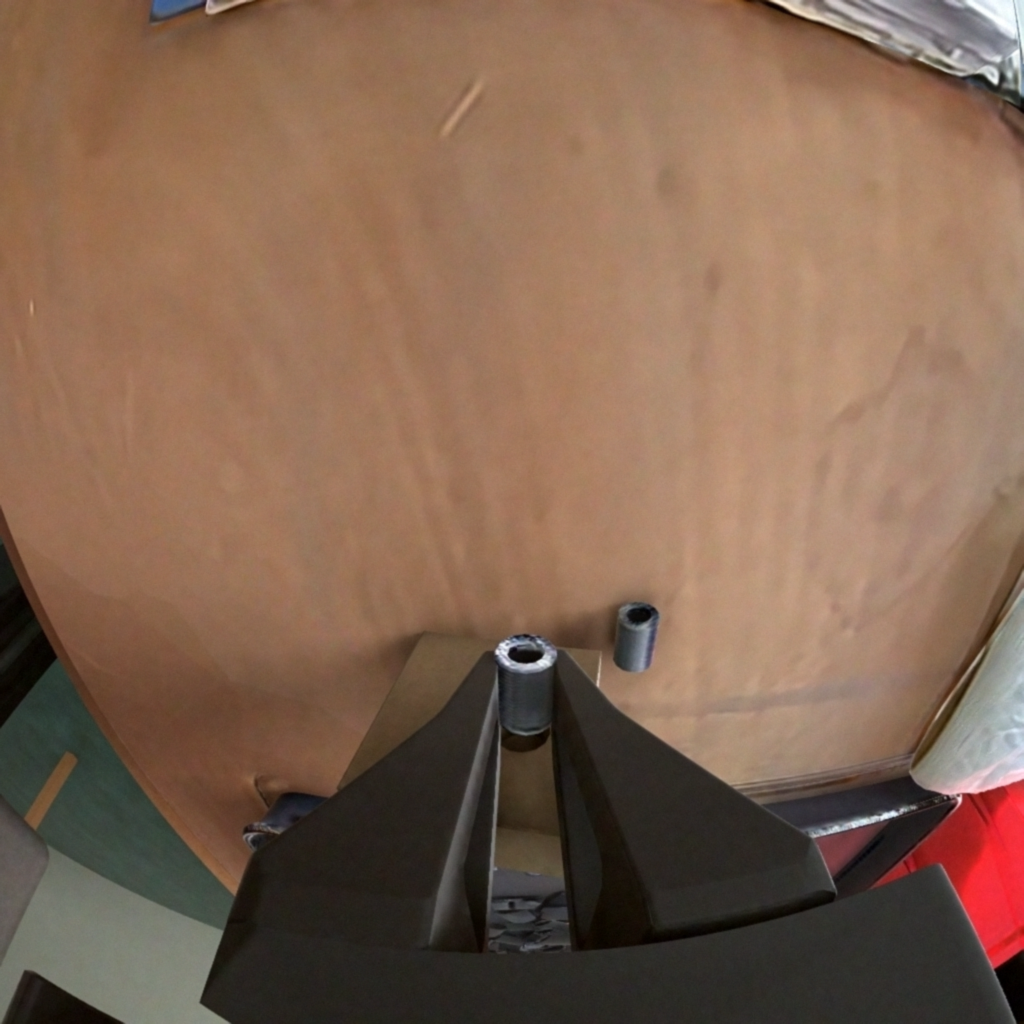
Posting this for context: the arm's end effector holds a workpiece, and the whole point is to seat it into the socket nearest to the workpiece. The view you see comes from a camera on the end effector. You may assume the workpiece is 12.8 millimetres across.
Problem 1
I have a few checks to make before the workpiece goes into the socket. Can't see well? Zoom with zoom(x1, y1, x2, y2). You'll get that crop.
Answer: zoom(390, 640, 630, 880)
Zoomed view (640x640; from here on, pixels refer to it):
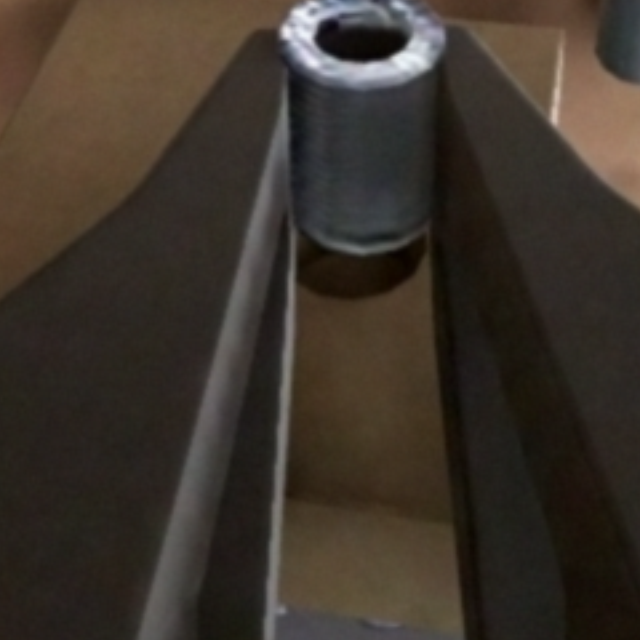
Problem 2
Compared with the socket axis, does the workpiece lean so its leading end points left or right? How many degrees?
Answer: Left, 2°
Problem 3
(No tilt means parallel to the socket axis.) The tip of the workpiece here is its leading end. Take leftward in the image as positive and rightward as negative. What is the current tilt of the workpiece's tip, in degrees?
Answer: 2°
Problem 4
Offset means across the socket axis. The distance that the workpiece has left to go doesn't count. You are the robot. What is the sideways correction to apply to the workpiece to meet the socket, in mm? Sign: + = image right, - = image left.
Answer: -1 mm
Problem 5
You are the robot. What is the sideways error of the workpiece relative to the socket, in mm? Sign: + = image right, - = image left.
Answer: +1 mm
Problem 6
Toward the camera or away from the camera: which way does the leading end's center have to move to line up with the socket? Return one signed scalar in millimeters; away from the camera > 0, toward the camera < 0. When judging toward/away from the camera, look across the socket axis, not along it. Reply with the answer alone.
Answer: 9
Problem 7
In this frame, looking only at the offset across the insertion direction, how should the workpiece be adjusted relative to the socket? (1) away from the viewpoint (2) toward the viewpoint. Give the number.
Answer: 1
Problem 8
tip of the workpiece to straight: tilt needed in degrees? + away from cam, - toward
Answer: +4°
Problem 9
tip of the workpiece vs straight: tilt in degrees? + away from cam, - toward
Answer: -4°
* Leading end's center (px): [361, 202]
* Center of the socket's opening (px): [351, 239]
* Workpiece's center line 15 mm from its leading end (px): [361, 66]
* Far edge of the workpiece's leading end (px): [358, 150]
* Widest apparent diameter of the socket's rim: 153 px
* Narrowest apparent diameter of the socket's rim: 117 px
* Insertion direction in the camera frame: [0.05, 0.89, 0.46]
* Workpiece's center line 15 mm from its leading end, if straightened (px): [354, 76]
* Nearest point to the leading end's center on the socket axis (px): [344, 126]
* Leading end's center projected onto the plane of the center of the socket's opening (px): [367, 313]
